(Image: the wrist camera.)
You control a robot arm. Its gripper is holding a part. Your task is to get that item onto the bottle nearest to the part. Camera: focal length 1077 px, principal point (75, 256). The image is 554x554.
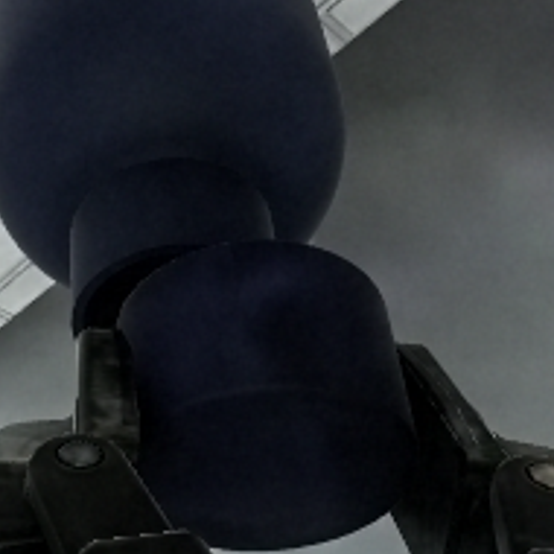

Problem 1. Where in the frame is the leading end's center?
(248, 330)
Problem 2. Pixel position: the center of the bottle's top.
(179, 322)
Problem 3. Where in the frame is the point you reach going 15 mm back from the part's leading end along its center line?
(258, 408)
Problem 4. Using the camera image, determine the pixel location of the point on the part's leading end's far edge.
(256, 408)
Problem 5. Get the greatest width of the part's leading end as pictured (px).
272 px
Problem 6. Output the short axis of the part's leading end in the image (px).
173 px
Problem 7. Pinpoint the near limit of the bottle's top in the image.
(166, 244)
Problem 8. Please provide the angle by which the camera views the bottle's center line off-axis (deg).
48.3°
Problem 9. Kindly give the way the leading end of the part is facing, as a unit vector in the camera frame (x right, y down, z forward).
[0.02, -0.72, 0.69]
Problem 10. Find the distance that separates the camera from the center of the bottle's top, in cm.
18.3 cm
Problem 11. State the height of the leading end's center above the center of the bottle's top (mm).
8.5 mm
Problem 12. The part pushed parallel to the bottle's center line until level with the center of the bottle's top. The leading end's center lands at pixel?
(242, 291)
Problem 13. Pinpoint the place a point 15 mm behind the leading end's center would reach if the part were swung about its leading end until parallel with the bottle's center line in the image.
(261, 406)
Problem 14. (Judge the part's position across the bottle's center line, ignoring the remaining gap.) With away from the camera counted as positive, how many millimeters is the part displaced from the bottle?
-5.6 mm
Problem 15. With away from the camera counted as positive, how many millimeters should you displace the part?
5.6 mm
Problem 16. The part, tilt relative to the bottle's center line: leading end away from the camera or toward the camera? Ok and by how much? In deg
Toward, 1.3°
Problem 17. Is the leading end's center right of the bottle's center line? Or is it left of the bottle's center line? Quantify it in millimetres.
Right, 11.0 mm
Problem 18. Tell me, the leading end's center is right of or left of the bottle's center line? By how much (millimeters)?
Right, 11.0 mm
